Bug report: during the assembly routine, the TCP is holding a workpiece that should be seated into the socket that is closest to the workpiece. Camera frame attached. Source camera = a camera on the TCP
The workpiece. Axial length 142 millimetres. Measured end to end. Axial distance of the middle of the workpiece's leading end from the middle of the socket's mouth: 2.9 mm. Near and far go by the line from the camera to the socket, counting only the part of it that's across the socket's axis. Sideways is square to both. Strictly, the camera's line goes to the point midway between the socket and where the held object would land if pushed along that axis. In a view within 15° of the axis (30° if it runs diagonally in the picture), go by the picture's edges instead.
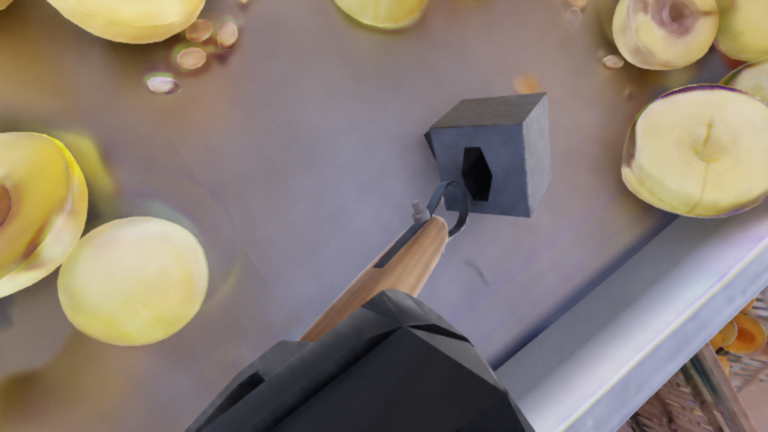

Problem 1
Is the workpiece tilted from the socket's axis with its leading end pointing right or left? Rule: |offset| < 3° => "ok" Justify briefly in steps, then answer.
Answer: Leading end at [462, 192]
50 mm back along its center line: [400, 271]
If it were straight, that would be at [399, 270]
The difference has a component of 0.8 px right
At about 3.2 px/mm, that's 0.8 / 3.2 = 0.2 mm
Its rear end leans asin(0.2 / 50) = 0° that way
So: ok
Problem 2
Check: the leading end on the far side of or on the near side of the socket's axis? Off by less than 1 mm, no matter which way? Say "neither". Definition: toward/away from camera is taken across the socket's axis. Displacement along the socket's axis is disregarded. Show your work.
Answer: Leading end at [462, 192], socket at [476, 175]
Gap along the axis ≈ 2.9 mm
Pushed straight in, it lands at [465, 188]
Its miss has a component of 17.6 px to the far side
Scale that way ≈ 2.07 px/mm
Offset = 17.6 / 2.07 = 8.5 mm
So: Far side
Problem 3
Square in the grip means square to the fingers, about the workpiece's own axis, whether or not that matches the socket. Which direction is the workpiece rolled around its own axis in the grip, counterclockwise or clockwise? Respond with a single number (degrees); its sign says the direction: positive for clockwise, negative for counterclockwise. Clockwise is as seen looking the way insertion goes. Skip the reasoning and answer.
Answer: 13
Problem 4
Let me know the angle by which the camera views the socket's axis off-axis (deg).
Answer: 36
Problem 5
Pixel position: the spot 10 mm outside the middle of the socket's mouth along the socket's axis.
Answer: [466, 187]
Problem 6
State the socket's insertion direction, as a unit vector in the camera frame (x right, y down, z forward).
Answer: [0.53, -0.53, 0.66]
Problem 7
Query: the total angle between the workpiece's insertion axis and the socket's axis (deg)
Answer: 0
